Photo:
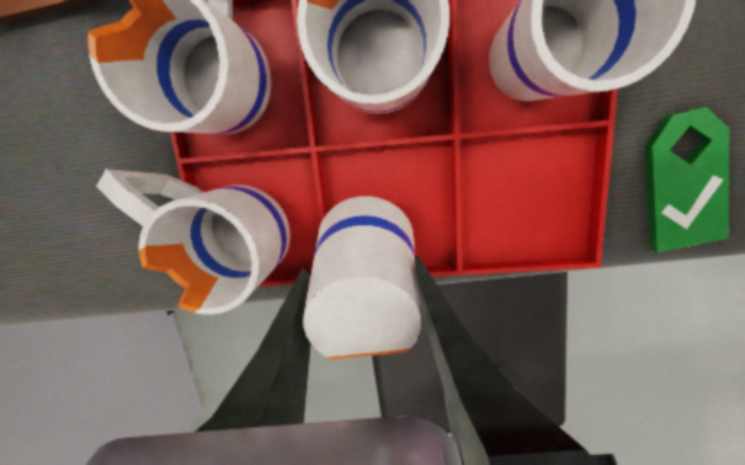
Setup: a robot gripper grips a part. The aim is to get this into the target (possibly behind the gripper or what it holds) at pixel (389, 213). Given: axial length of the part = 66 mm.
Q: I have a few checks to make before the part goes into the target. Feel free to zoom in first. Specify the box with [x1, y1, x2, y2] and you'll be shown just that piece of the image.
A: [180, 90, 530, 440]
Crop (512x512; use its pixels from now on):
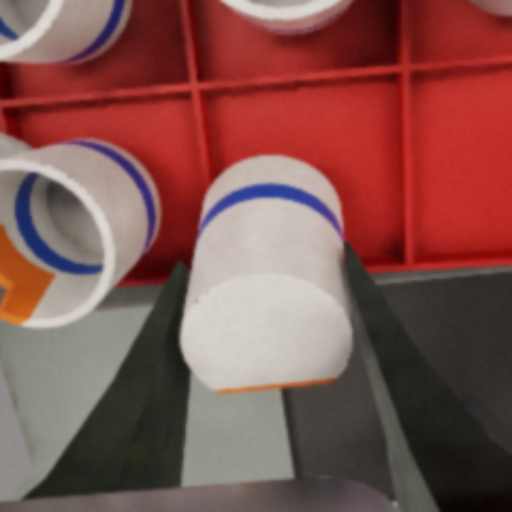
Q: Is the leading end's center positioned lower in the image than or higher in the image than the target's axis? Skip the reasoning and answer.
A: lower
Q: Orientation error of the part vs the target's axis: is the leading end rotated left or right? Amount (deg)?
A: left, 3 deg
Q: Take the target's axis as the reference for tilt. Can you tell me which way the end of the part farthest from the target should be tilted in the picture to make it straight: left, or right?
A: Left
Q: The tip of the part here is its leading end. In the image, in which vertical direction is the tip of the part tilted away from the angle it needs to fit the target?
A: Up
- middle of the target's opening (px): (305, 180)
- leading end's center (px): (272, 219)
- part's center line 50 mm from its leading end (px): (268, 305)
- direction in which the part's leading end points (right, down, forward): [0.00, -0.47, 0.89]
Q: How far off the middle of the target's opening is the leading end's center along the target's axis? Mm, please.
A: Unclear when looking along the axis: about 8 to 28 mm. A side view would help.
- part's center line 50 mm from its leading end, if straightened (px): (257, 271)
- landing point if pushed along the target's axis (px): (274, 211)
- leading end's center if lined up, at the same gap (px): (305, 187)
